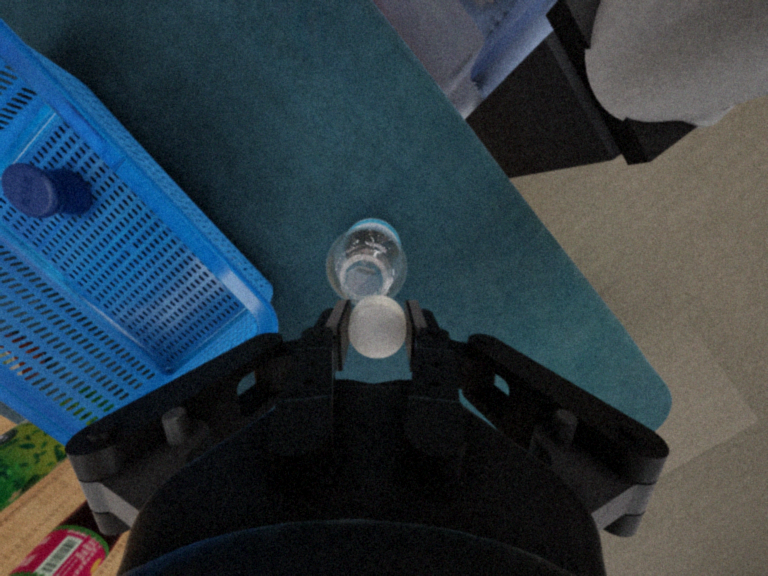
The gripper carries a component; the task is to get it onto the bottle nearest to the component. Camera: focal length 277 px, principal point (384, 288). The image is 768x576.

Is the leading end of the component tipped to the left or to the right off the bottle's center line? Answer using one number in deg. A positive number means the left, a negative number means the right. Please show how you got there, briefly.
Leading end at (377, 321)
10 mm back along its center line: (377, 327)
If it were straight, that would be at (377, 329)
The difference has a component of 0.3 px to the left
At about 1.91 px/mm, that's 0.3 / 1.91 = 0.2 mm
Its back end leans asin(0.2 / 10) = 1° that way, so its leading end points to the right
Answer: -1

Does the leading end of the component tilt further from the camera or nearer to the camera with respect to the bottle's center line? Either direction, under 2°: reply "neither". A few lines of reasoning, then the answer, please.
Leading end at (377, 321)
10 mm back along its center line: (377, 327)
If it were straight, that would be at (377, 329)
The difference has a component of 2.1 px nearer to the camera
At about 1.74 px/mm, that's 2.1 / 1.74 = 1.2 mm
Its back end leans asin(1.2 / 10) = 7° that way, so its leading end points further from the camera
Answer: further

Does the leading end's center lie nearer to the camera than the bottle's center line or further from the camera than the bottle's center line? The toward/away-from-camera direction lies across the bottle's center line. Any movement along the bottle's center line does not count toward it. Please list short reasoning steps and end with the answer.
Leading end at (377, 321), bottle at (361, 286)
Gap along the axis ≈ 14.8 mm
Pushed straight on, it lands at (378, 311)
Its miss has a component of 22.7 px further from the camera
Scale that way ≈ 1.56 px/mm
Offset = 22.7 / 1.56 = 14.6 mm
Answer: further
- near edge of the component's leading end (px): (382, 295)
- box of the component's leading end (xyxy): [350, 294, 405, 347]
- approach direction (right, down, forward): [0.00, -0.30, 0.95]
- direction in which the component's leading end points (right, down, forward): [0.00, -0.18, 0.98]
